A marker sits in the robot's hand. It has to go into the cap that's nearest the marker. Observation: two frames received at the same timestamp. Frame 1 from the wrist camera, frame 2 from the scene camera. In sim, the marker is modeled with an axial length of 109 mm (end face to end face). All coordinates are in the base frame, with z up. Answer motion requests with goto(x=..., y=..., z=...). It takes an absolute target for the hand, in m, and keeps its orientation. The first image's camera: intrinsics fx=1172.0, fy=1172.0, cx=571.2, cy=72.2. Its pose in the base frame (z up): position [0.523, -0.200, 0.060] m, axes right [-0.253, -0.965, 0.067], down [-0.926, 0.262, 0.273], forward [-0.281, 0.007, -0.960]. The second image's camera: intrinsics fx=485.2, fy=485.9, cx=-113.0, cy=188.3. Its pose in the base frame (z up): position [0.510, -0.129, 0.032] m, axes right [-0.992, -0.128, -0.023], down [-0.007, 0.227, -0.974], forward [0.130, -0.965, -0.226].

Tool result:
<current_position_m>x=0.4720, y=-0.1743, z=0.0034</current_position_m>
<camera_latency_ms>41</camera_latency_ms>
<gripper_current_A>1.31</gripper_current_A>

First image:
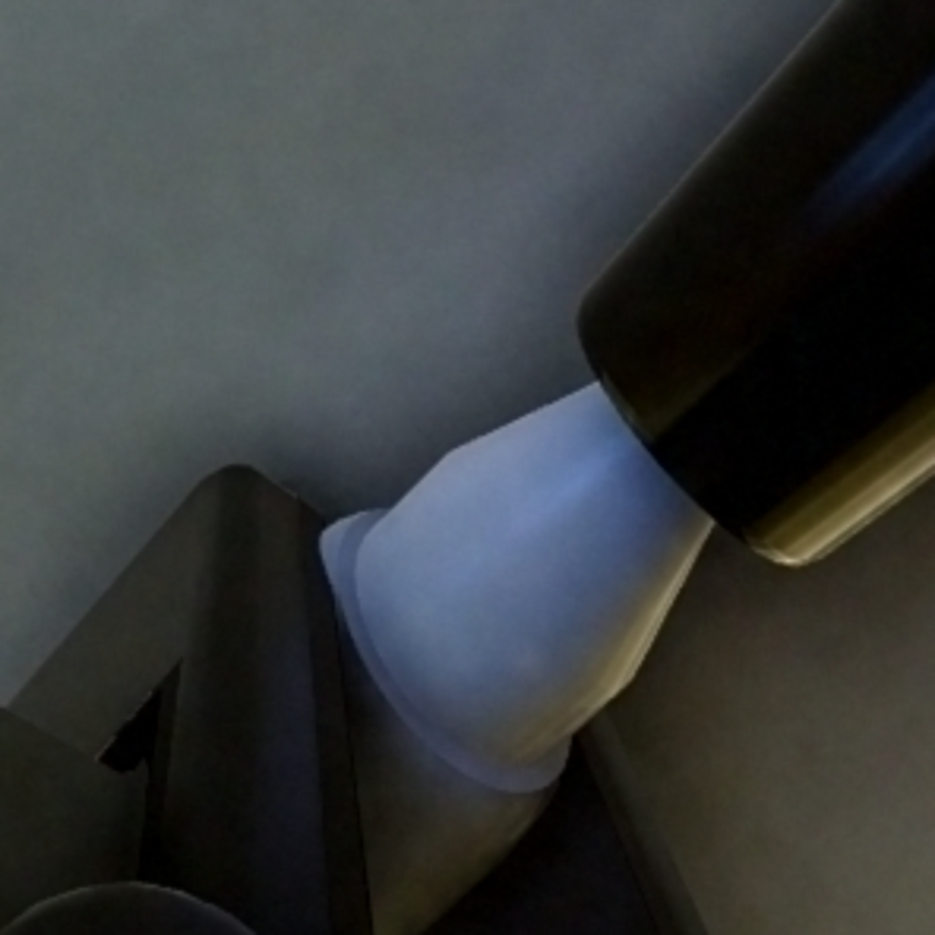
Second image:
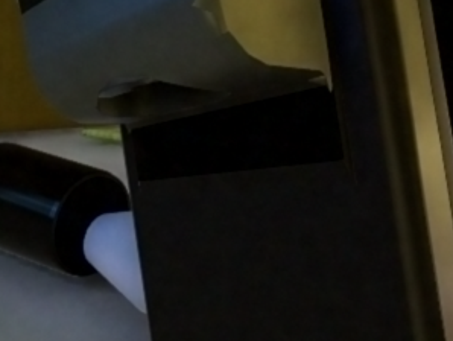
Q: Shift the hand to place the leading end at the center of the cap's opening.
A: goto(x=0.4734, y=-0.1753, z=0.0053)
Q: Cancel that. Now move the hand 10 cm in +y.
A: goto(x=0.4720, y=-0.0743, z=0.0034)
